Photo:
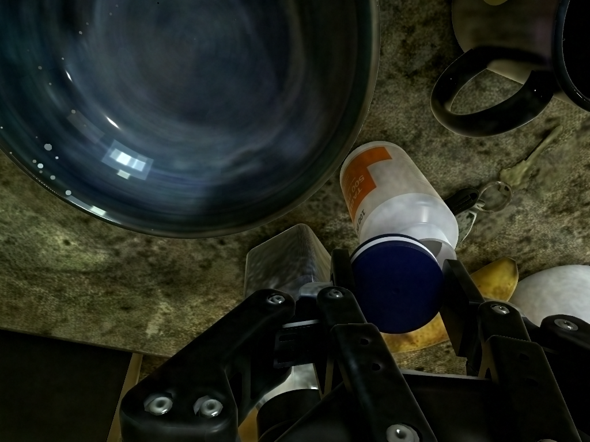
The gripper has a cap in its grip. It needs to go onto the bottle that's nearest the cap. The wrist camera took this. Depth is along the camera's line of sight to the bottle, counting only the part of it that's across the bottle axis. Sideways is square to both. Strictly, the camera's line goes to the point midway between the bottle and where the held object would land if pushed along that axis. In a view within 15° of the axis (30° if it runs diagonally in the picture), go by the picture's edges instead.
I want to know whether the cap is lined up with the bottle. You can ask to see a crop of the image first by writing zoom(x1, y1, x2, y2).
zoom(270, 120, 510, 360)
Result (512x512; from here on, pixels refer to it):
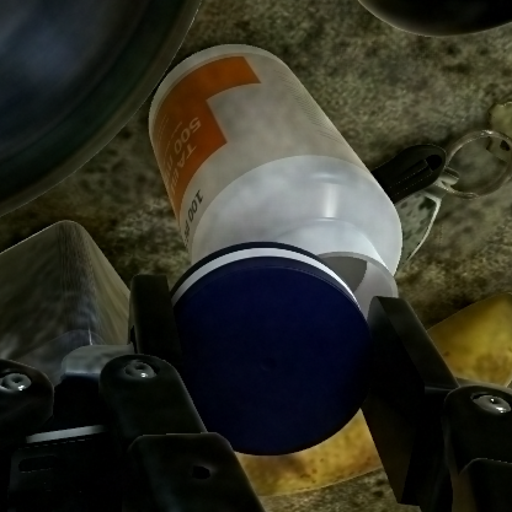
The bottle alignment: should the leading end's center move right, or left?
right
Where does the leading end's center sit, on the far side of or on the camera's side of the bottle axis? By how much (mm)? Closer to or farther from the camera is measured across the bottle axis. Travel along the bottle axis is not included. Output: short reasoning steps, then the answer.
Leading end at (258, 335), bottle at (326, 310)
Gap along the axis ≈ 15.7 mm
Pushed straight on, it lands at (239, 289)
Its miss has a component of 52.9 px towards the camera
Scale that way ≈ 3.5 px/mm
Offset = 52.9 / 3.5 = 15.1 mm
So: camera's side, 15.1 mm
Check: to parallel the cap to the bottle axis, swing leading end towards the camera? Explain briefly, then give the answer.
Leading end at (258, 335)
10 mm back along its center line: (265, 356)
If it were straight, that would be at (271, 369)
The difference has a component of 12.0 px towards the camera
At about 3.89 px/mm, that's 12.0 / 3.89 = 3.1 mm
Its rear end leans asin(3.1 / 10) = 18° that way, so its leading end points away from the camera
So: yes
